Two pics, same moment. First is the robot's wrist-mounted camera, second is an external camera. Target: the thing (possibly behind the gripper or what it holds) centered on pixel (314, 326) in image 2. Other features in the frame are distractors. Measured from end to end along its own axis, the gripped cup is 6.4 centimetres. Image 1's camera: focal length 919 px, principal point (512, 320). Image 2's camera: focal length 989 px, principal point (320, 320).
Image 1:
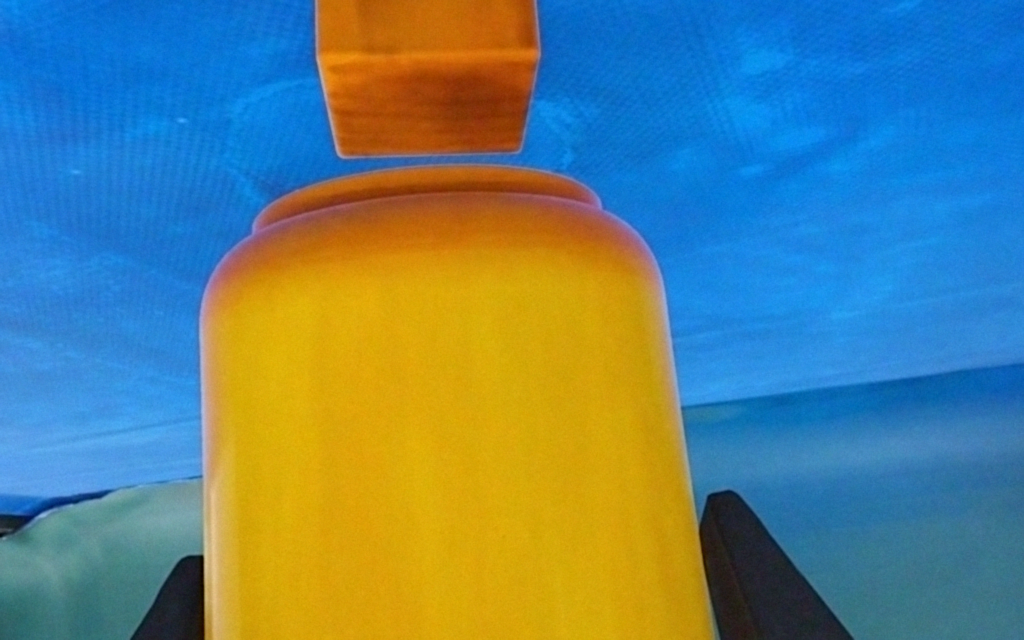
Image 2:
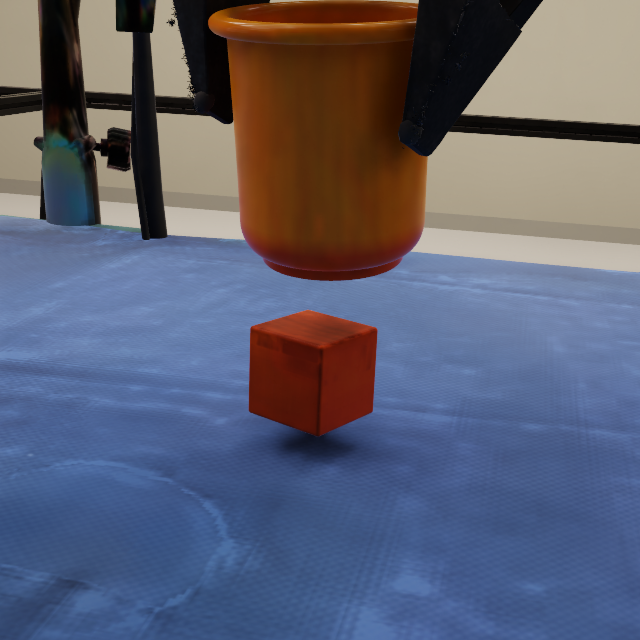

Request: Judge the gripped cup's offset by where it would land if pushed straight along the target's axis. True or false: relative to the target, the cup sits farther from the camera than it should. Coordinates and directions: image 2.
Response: True
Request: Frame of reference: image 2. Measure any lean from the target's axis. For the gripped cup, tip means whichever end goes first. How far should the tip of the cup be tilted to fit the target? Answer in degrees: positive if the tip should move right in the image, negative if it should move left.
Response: -3.0°
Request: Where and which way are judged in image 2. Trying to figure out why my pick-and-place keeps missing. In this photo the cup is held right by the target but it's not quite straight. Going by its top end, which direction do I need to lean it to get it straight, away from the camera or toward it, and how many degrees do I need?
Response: Away from the camera, 6.5°
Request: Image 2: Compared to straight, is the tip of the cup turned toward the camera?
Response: No
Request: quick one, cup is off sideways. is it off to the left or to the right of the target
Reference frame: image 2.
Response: to the right
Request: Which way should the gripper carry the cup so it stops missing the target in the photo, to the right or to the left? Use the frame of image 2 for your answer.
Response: It should carry it to the left.
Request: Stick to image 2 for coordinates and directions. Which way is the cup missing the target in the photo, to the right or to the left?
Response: It's missing it to the right.
